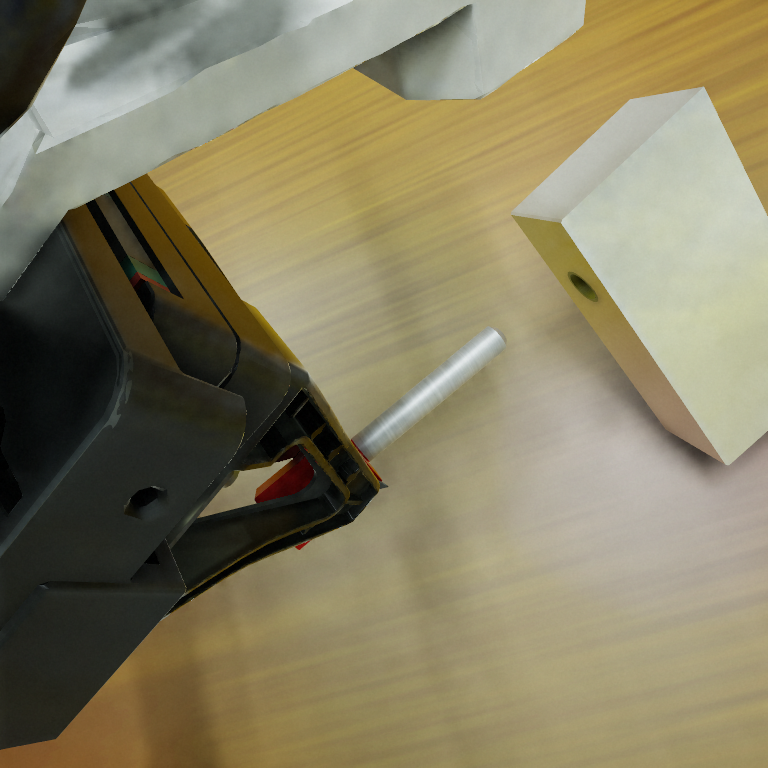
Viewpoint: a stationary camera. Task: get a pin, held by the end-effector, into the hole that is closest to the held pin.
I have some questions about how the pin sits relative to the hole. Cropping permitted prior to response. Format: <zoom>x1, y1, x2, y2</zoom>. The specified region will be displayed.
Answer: <zoom>420, 220, 640, 440</zoom>
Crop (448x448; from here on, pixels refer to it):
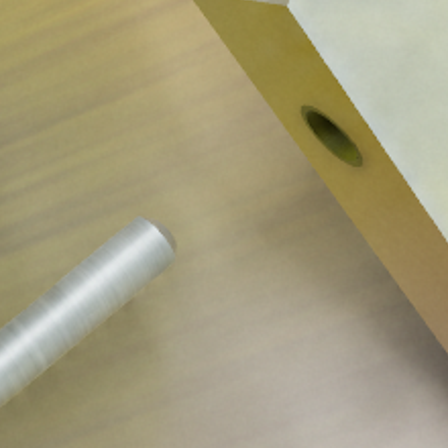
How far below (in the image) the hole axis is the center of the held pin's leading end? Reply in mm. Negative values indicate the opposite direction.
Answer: -5.6
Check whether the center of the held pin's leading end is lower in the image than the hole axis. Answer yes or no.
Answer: No
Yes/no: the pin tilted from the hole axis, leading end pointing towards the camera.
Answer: No
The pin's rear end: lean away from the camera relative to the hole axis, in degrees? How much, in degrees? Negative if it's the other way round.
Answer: -8
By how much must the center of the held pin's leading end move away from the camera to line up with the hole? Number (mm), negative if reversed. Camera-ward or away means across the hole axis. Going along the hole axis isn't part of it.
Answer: -9.6
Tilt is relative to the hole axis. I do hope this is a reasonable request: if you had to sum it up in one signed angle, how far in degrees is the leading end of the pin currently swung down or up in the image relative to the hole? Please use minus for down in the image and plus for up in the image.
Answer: -3°
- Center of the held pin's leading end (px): (163, 232)
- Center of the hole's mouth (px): (331, 136)
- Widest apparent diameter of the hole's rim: 69 px
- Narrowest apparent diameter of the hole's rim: 21 px
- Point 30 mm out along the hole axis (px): (154, 300)
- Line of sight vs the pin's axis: 74 deg
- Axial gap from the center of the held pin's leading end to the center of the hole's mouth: 21.9 mm
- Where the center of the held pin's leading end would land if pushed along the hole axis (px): (284, 120)
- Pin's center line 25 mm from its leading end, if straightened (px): (27, 359)
